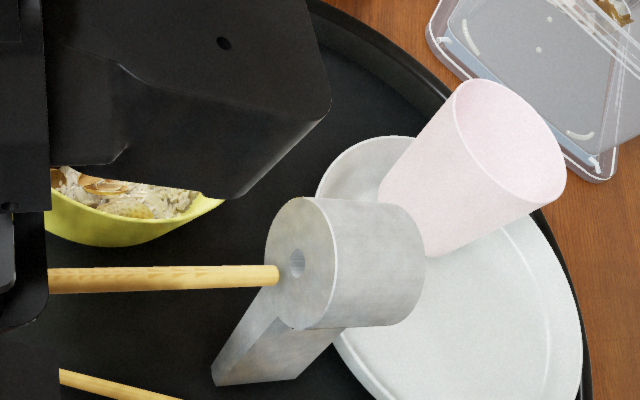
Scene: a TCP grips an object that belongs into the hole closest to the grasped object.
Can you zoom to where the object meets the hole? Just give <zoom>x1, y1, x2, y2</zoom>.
<zoom>200, 190, 350, 340</zoom>
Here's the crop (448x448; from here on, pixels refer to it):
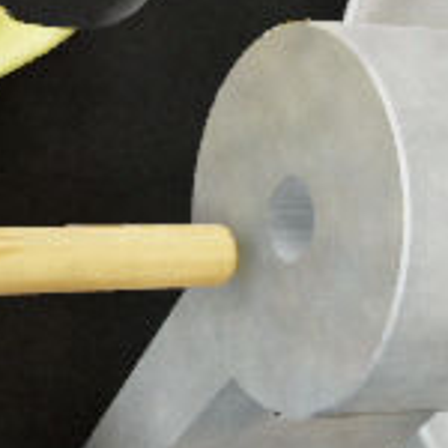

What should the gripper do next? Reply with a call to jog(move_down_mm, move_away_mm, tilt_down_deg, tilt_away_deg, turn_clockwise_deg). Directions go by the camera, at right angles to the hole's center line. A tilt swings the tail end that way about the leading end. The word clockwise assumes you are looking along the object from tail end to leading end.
jog(-4.4, 2.5, -1, -5, 0)
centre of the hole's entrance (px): (290, 218)
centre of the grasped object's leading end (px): (227, 254)
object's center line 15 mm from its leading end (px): (110, 257)
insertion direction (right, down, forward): [0.82, 0.05, 0.56]
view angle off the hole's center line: 57 degrees
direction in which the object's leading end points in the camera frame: [0.87, 0.03, 0.49]
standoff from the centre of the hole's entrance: 10 mm
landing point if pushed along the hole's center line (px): (301, 254)
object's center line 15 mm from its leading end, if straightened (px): (116, 255)
